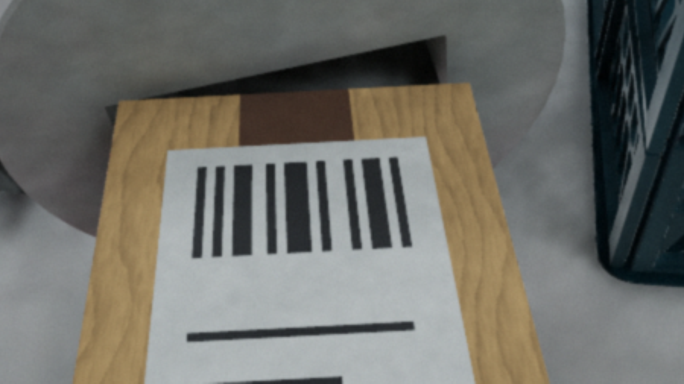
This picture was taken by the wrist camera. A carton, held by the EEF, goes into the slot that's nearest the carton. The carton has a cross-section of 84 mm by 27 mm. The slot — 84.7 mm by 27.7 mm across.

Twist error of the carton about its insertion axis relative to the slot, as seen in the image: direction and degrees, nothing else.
clockwise 6.4°
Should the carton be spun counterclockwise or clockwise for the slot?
Counterclockwise
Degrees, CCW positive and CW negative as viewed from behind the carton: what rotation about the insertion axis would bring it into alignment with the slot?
6.4°
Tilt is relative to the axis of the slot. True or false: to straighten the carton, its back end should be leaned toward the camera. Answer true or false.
false
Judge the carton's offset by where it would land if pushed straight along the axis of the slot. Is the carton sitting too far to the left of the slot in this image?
No
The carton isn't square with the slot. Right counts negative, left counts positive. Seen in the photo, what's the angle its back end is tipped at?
5.8°
